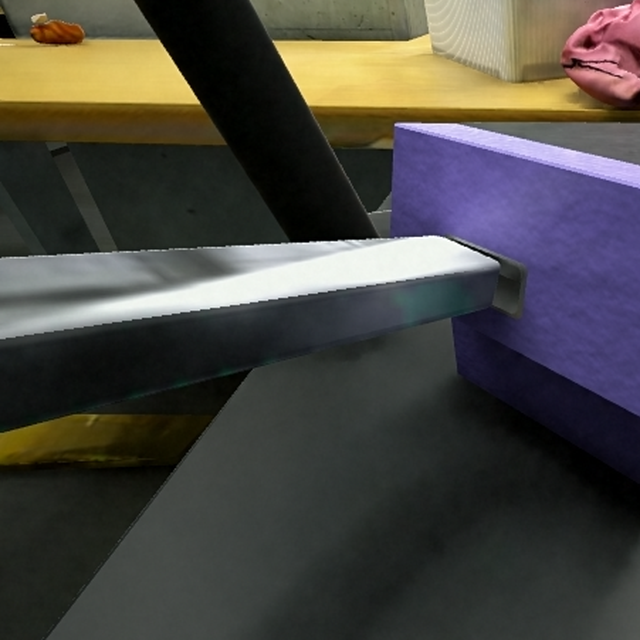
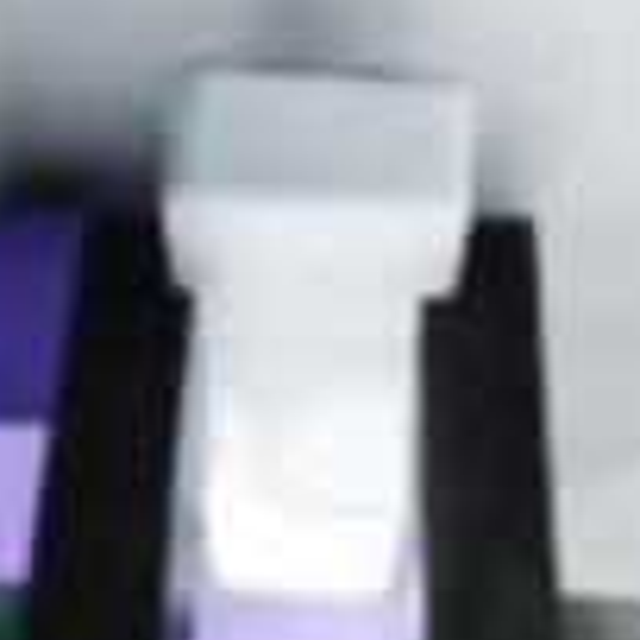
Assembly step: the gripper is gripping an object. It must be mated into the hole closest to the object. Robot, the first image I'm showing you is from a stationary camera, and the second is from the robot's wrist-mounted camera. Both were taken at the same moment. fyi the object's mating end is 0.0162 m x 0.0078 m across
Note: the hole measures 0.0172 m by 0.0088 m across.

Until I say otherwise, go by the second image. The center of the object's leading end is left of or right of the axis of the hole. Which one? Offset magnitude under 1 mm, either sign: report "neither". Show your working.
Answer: Leading end at (306, 546), hole at (280, 543)
Gap along the axis ≈ 0.9 mm
Pushed straight in, it lands at (306, 549)
Its miss has a component of 26.1 px right
Scale that way ≈ 10.84 px/mm
Offset = 26.1 / 10.84 = 2.4 mm
So: Right
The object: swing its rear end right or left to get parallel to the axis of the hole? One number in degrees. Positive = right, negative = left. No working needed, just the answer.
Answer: +1
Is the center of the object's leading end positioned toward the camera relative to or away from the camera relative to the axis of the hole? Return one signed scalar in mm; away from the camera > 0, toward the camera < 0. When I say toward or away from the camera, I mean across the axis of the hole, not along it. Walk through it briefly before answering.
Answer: The second image: leading end at (306, 546), hole at (280, 543)
The first image: leading end at (467, 268), hole at (480, 274)
Let g be the gap along the axis, d the offset away from the second image's camera, and s the offset to the right in the second image
s ≈ 2.4 mm
In the second image it looks -0.1 mm out along the axis: 0.31 g + 0.95 d - 0.01 s = -0.1
In the first image it looks 1.8 mm out along the axis: 0.72 g + 0.43 d + 0.55 s = 1.8
Solving: g = 0.9 mm, d = -0.4 mm
So: -0.4
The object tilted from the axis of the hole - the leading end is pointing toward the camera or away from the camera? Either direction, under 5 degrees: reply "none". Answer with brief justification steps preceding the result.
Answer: If it were straight, the object would be seen about 18° from end-on
It's seen about 9° from end-on
Its rear end leans 18 - 9 = 9° toward the camera, so its leading end points away from the camera
So: Away
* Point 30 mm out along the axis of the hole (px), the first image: (312, 334)
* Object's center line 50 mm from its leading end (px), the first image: (72, 323)
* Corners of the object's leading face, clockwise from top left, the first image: (439, 234), (507, 261), (497, 306), (431, 275)
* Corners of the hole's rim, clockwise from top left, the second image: (189, 493), (374, 499), (372, 592), (183, 588)
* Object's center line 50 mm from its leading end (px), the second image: (314, 436)
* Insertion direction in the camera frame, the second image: [-0.11, 0.51, 0.85]
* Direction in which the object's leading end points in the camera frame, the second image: [-0.09, 0.37, 0.92]
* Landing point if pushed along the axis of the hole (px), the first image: (471, 267)
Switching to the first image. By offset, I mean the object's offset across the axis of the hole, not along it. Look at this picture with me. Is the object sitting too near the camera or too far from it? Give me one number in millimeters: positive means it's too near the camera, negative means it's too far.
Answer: -1.7 mm
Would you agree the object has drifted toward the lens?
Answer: No
